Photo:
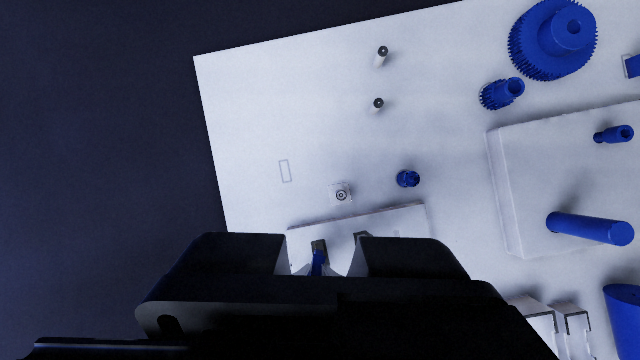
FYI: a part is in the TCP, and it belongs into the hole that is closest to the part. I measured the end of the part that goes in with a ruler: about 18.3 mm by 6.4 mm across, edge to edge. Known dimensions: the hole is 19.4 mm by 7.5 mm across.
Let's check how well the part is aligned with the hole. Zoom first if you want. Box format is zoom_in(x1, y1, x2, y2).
zoom_in(250, 200, 350, 300)
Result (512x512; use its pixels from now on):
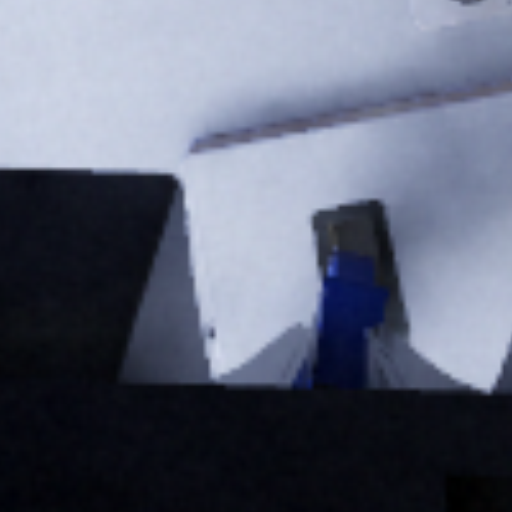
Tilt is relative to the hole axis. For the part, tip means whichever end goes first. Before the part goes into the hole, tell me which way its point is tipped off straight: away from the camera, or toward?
Toward
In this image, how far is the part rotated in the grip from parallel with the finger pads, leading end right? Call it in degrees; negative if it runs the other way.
1
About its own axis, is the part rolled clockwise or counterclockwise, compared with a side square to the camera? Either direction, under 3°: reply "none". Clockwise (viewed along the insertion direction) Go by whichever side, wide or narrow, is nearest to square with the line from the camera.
Clockwise
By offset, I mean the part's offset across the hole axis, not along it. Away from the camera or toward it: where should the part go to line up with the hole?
Toward it
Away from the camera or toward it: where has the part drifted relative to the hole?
Away from it
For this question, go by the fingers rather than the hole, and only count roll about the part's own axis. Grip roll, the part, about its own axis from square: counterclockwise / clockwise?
Clockwise
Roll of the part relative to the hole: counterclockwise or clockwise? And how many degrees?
Clockwise, 25°
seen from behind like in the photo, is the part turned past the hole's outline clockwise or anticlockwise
clockwise
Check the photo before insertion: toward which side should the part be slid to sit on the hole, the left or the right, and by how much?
The right, 2.9 mm
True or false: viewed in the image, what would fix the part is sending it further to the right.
True
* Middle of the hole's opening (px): (360, 279)
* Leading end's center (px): (340, 304)
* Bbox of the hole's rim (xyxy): [325, 215, 394, 343]
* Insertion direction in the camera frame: [0.01, -0.01, 1.00]
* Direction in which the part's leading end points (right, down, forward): [0.01, -0.21, 0.98]
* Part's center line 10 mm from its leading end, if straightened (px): (338, 330)
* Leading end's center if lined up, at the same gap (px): (360, 286)
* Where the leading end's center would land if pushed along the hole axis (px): (341, 296)
